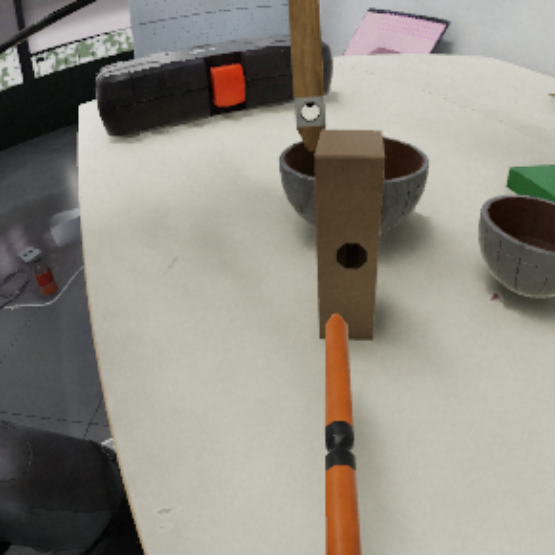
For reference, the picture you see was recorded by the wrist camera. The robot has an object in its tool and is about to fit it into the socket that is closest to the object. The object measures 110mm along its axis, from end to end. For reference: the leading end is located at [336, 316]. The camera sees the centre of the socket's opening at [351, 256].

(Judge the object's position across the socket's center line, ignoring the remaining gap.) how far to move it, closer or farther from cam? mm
closer, 5.3 mm

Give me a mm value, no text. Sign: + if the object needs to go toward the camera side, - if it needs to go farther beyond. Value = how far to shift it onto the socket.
5.3

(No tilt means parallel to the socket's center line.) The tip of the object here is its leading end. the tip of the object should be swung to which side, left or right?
right

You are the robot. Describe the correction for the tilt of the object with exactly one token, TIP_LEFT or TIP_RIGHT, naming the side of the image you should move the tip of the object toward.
TIP_RIGHT

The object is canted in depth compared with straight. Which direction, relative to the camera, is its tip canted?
Away from the camera

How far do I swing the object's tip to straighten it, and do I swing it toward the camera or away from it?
7°, toward the camera

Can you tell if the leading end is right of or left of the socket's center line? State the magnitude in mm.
left, 4.1 mm

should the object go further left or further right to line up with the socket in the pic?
further right
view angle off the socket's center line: 32°
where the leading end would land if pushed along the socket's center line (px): [339, 268]
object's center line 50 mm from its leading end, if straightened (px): [328, 452]
